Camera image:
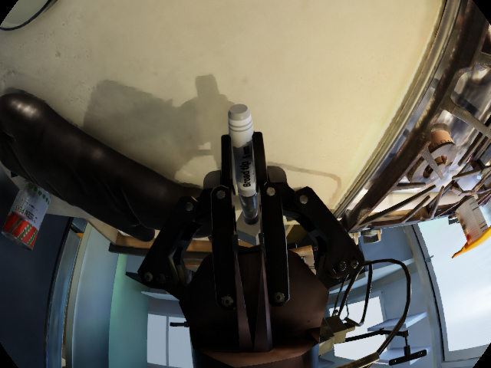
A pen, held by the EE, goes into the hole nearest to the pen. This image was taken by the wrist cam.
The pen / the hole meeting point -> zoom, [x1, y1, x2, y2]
[210, 160, 310, 260]
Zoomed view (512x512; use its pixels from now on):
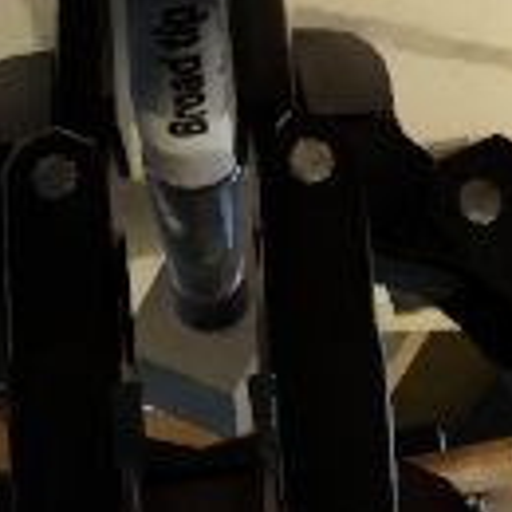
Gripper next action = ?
Swing the pen's tail end 3° further from the camera, pivoting on its leading end. Move the pen 8 mm further from the camera. Then push it straight in.
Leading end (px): x=206, y=272
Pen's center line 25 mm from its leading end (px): x=200, y=217
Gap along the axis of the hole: 26 mm
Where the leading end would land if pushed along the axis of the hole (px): x=213, y=323
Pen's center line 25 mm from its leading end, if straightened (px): x=199, y=212
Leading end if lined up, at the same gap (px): x=204, y=243
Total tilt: 3°
